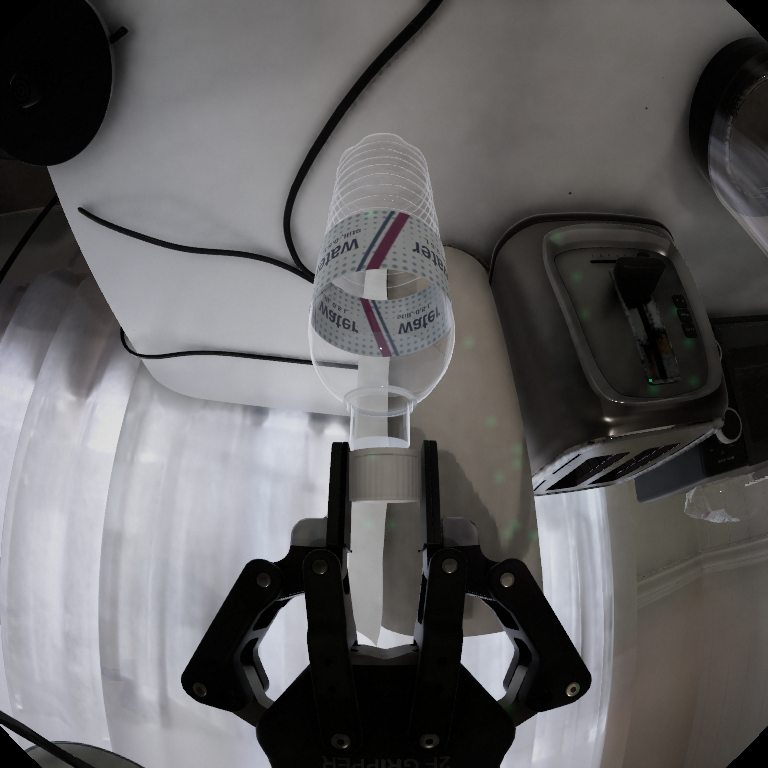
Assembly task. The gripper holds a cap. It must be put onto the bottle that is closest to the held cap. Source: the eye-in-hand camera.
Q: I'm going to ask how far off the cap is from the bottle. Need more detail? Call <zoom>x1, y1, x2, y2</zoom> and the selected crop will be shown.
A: <zoom>310, 380, 450, 520</zoom>
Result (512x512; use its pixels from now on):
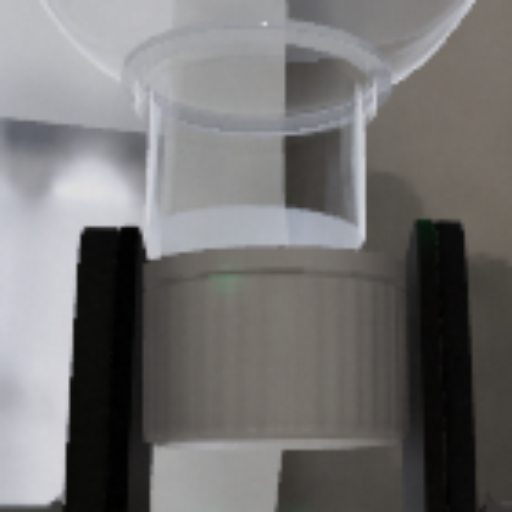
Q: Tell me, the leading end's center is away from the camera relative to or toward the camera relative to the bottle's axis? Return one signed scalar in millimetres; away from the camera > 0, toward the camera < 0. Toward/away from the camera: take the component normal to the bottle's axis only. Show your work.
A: Leading end at (273, 271), bottle at (253, 240)
Gap along the axis ≈ 1.8 mm
Pushed straight on, it lands at (273, 254)
Its miss has a component of 13.9 px away from the camera
Scale that way ≈ 2.73 px/mm
Offset = 13.9 / 2.73 = 5.1 mm
Answer: 5.1
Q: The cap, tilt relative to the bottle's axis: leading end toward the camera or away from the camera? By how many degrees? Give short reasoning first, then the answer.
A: If it were straight, the cap would be seen about 75° from end-on
It's seen about 80° from end-on
Its tail end leans 80 - 75 = 5° away from the camera, so its leading end points toward the camera
Answer: toward, 5°
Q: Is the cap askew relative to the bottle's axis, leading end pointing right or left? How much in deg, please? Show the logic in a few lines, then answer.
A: Leading end at (273, 271)
10 mm back along its center line: (274, 366)
If it were straight, that would be at (272, 365)
The difference has a component of 1.6 px right
At about 9.84 px/mm, that's 1.6 / 9.84 = 0.2 mm
Its tail end leans asin(0.2 / 10) = 1° that way, so its leading end points left
Answer: left, 1°
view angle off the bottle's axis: 73°
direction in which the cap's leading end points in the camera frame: [-0.01, -0.93, 0.37]
